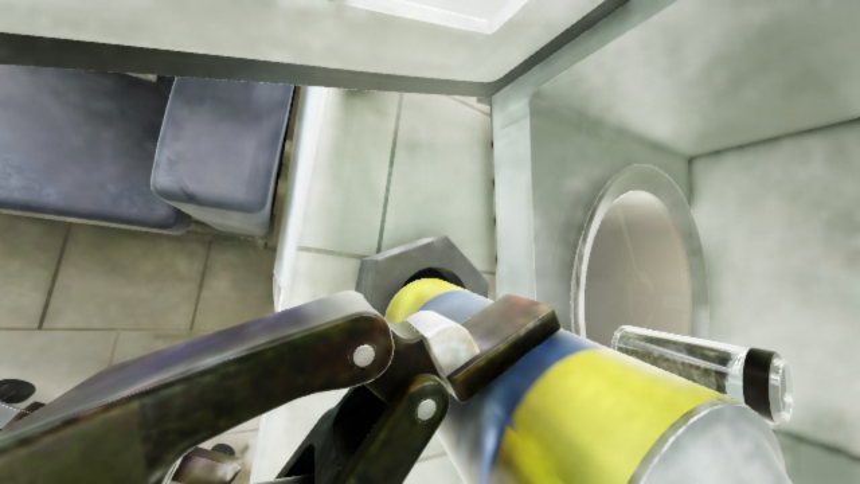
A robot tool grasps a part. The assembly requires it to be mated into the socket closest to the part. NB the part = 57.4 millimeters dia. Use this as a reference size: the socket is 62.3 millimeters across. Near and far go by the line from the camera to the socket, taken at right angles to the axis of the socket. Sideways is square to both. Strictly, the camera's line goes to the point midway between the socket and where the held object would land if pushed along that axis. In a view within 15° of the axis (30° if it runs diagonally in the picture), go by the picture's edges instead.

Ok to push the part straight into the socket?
Not yet. Tilt the part's back end 8° up in the image and 7° away from the camera, pivoting on its leading end. Shift the part 7.6 mm up in the image and 7.6 mm away from the camera. Then push it straight in.
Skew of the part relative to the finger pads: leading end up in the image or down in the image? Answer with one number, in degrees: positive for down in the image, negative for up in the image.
0
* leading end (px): [426, 321]
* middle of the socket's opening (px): [434, 311]
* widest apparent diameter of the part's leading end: 90 px
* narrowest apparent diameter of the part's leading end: 78 px
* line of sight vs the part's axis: 27°
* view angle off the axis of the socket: 33°
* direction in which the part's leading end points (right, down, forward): [-0.36, -0.03, 0.93]
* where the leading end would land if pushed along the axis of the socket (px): [422, 319]
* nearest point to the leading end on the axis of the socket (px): [439, 313]
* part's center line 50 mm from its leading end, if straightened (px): [476, 341]
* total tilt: 11°
